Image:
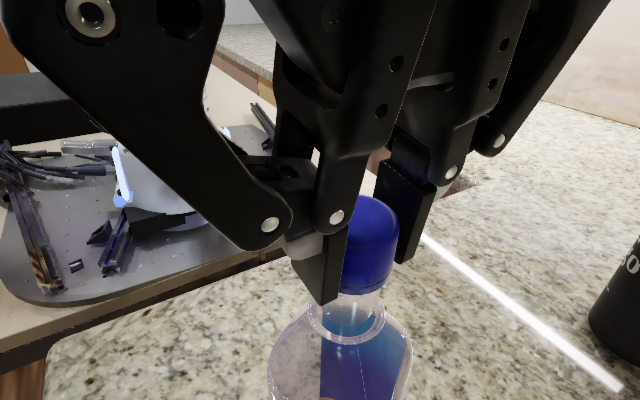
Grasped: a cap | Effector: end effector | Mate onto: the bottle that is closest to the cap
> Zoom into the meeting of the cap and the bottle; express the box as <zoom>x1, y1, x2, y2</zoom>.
<zoom>280, 210, 420, 350</zoom>
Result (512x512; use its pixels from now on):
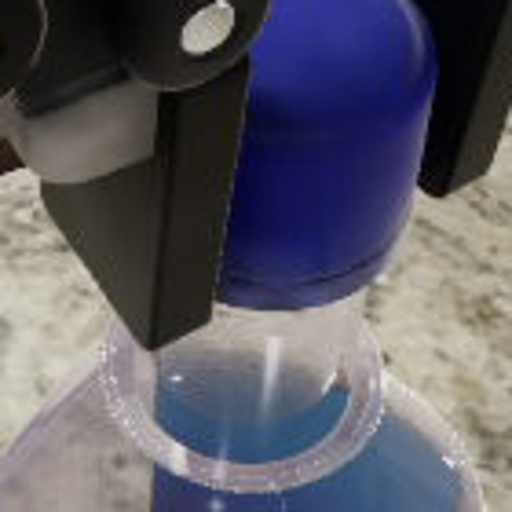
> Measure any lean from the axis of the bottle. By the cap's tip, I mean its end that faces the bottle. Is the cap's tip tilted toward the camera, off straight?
No.
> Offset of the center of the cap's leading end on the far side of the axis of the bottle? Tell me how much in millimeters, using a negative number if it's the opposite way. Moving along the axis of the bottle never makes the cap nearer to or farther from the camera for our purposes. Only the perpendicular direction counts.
0
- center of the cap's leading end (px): (261, 193)
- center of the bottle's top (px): (253, 244)
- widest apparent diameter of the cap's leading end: 295 px
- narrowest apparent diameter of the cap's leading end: 218 px
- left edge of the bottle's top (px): (136, 231)
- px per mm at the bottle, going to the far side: 6.7
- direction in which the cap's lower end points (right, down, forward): [-0.02, 0.79, 0.61]
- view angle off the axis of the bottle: 45°
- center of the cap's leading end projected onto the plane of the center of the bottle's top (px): (256, 243)
